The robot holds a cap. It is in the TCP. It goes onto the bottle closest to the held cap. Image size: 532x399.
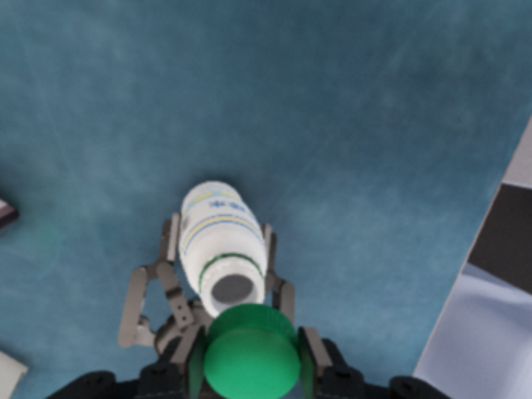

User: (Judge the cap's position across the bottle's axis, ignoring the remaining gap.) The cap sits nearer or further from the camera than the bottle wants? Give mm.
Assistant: Further, 6.8 mm.
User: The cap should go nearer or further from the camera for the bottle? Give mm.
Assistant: Nearer, 6.8 mm.
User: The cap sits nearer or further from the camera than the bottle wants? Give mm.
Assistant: Further, 6.8 mm.
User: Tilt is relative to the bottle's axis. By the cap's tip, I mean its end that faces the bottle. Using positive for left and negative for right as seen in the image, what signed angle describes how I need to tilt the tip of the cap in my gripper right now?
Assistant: 9.9°
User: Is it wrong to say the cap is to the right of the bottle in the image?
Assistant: No
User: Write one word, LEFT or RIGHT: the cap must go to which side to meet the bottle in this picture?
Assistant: LEFT
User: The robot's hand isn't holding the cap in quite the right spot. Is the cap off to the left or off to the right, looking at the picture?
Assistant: It's off to the right.
